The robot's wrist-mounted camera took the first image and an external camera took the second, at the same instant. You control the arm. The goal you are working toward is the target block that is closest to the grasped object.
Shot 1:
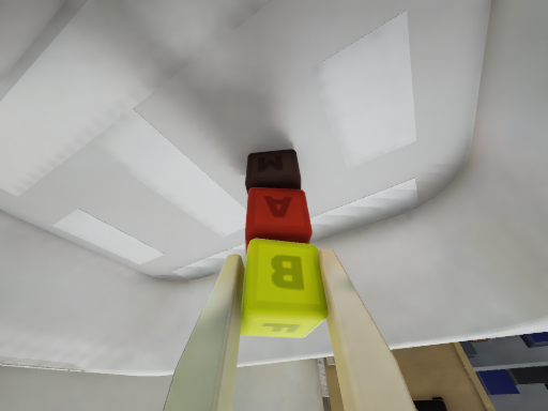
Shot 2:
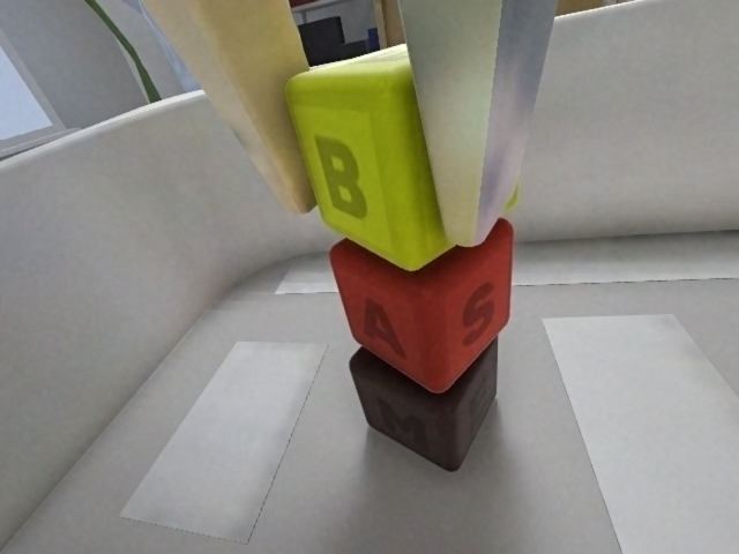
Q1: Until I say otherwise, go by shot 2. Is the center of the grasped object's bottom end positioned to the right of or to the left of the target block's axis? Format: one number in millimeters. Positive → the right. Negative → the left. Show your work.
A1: Leading end at (415, 220), target block at (416, 231)
Gap along the axis ≈ 2.7 mm
Pushed straight on, it lands at (417, 229)
Its miss has a component of 0.8 px to the right
Scale that way ≈ 4.15 px/mm
Offset = 0.8 / 4.15 = 0.2 mm
Answer: 0.2
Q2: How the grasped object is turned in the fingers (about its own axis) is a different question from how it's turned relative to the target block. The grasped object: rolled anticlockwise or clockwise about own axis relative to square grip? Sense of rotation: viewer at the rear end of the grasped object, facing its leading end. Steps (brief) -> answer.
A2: Across its leading end, its midline runs from (361, 250) to (462, 193)
Square in the fingers, that would run from (376, 256) to (447, 190)
So it's rolled about 16° clockwise
Answer: clockwise
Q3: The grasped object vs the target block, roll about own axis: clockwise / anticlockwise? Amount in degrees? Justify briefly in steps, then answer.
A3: Across its leading end, its midline runs from (361, 250) to (462, 193)
Matched to the target block, that would run from (367, 253) to (456, 192)
So it's rolled about 6° clockwise
Answer: clockwise, 6°
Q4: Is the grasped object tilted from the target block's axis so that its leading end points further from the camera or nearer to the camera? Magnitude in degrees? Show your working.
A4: If it were straight, the grasped object would be seen about 63° from end-on
It's seen about 62° from end-on
Its rear end leans 63 - 62 = 1° nearer to the camera, so its leading end points further from the camera
Answer: further, 1°
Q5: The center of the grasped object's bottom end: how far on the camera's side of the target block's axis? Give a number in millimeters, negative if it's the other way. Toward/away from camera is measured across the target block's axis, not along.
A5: -1.0
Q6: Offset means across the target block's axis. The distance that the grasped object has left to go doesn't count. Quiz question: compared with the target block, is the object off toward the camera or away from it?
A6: Away from it
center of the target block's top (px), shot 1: (276, 251)
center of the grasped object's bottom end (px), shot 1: (277, 256)
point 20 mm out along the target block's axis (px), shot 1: (278, 288)
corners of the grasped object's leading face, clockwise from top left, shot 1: (251, 235), (317, 242), (299, 273), (244, 269)
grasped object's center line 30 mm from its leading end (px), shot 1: (279, 317)
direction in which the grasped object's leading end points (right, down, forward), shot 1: [-0.01, -0.72, 0.70]
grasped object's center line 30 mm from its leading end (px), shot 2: (399, 80)
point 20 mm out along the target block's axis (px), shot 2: (406, 148)
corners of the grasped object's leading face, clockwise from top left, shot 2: (324, 229), (418, 181), (519, 209), (412, 279)
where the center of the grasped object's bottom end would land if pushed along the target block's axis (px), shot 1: (277, 252)
